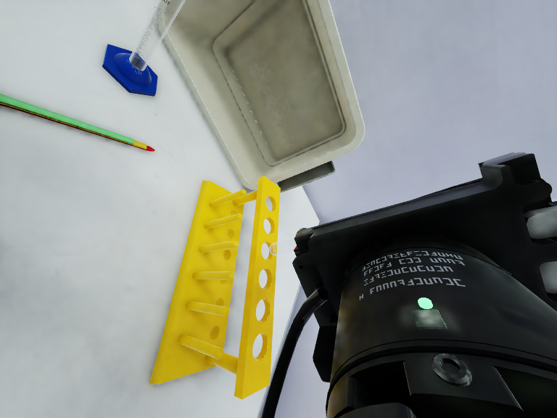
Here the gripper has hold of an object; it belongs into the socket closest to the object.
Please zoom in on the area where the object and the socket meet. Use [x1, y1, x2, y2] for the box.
[230, 200, 330, 300]
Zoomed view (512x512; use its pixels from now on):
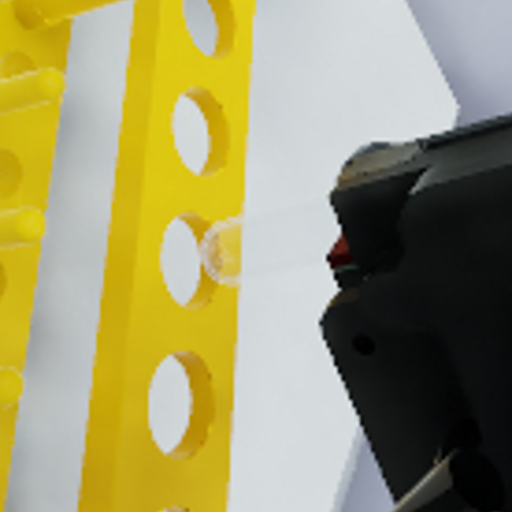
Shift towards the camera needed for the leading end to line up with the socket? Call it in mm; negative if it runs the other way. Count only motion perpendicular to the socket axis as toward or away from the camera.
0
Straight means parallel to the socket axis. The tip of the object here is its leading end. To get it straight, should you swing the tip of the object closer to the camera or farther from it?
farther
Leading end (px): (206, 258)
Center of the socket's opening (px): (193, 259)
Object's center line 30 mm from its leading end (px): (315, 231)
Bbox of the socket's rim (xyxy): [162, 212, 222, 308]
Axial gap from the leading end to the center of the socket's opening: 4 mm
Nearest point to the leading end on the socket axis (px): (206, 258)
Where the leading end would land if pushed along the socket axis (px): (194, 259)
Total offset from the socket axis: 0 mm
